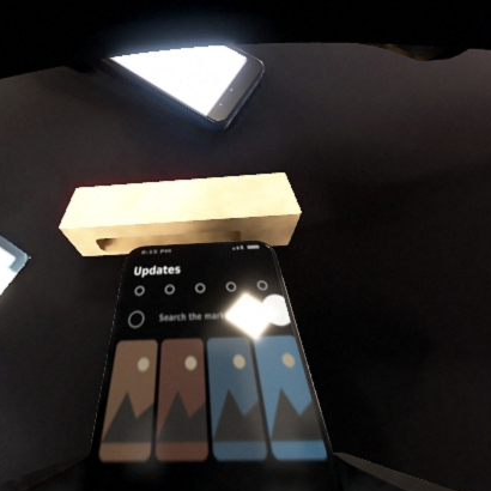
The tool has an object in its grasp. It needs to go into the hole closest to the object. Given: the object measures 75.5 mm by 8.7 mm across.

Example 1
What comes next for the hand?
Move the object 16.2 mm left and 3.6 mm farther from the camera. Then guide it straight in.
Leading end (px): [198, 245]
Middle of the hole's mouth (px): [168, 241]
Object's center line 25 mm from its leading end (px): [200, 292]
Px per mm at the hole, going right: 1.8
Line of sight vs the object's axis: 58°
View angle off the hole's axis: 57°
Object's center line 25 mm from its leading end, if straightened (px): [200, 292]
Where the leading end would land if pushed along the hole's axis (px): [198, 238]
